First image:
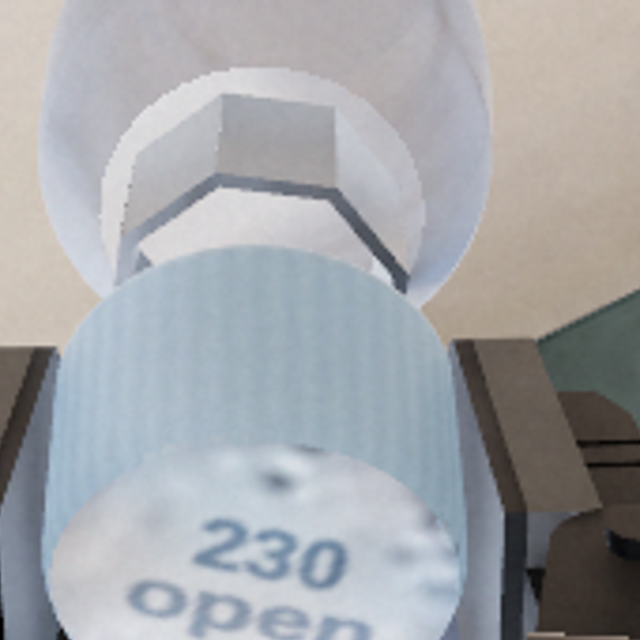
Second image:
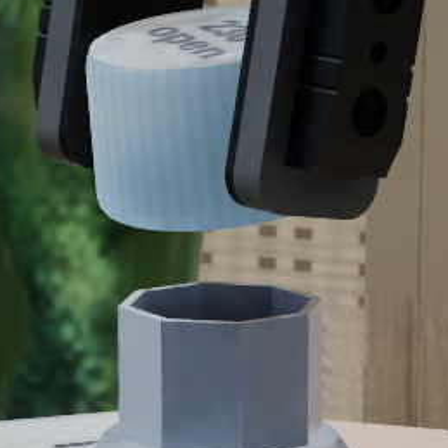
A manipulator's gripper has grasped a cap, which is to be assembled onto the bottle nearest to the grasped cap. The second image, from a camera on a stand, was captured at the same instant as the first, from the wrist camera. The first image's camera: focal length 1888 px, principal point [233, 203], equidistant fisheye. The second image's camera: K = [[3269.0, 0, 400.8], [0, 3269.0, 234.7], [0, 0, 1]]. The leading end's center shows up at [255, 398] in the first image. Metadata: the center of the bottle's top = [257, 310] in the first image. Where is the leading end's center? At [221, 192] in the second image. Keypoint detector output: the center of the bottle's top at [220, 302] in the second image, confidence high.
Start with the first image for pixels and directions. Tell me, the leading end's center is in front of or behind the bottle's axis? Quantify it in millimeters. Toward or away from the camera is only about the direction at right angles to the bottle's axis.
0.0 mm

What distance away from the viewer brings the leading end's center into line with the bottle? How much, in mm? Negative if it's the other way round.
0.0

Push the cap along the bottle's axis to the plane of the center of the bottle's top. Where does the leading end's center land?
[259, 309]

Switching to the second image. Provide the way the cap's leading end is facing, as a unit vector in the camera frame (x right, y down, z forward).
[0.09, 0.95, 0.31]

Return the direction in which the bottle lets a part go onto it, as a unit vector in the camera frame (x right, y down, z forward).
[-0.01, 0.98, 0.19]

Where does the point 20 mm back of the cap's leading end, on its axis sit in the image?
[206, 52]

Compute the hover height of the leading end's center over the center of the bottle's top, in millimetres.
15.4 mm

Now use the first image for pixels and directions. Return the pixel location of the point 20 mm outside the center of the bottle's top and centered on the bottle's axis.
[251, 428]

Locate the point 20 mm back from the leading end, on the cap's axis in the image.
[254, 570]

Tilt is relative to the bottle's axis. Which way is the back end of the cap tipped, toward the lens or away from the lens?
Away from the lens

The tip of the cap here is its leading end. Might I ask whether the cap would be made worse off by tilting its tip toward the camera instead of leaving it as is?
Yes

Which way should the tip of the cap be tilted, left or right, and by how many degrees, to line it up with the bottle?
Right, 1.7 degrees

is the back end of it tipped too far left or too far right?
right

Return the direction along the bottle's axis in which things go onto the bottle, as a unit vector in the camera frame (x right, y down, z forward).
[0.04, -0.44, 0.90]

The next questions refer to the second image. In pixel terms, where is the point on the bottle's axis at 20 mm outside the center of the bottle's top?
[220, 159]

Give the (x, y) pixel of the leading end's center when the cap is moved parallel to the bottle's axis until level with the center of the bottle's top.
[221, 302]

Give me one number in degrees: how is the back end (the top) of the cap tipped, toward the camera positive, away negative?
+7.2°

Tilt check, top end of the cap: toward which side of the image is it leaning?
Left

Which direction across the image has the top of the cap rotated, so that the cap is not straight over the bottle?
Left
